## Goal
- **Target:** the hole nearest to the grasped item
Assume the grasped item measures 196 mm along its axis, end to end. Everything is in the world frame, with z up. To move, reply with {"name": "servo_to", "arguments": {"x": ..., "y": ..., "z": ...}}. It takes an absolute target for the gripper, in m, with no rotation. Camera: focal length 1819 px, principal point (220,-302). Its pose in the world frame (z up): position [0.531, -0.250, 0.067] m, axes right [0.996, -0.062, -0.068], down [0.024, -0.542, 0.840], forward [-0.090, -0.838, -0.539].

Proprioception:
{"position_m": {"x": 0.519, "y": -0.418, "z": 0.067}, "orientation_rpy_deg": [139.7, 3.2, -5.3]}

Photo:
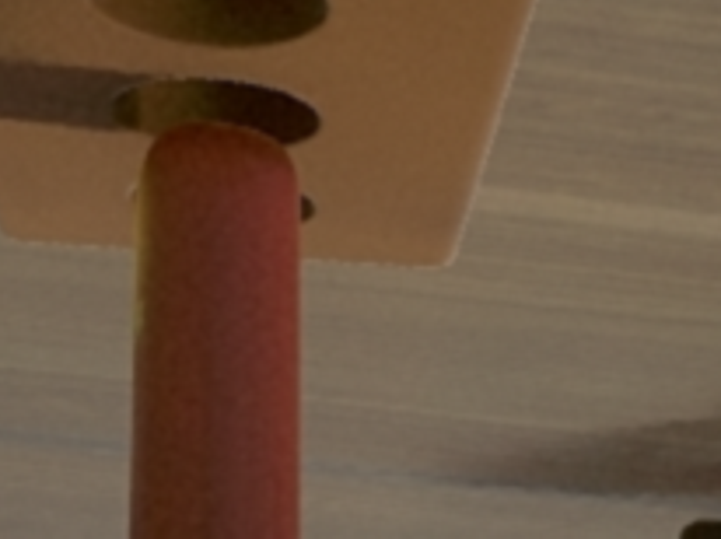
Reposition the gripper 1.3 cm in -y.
{"name": "servo_to", "arguments": {"x": 0.519, "y": -0.431, "z": 0.067}}
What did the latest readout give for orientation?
[139.7, 3.2, -5.3]
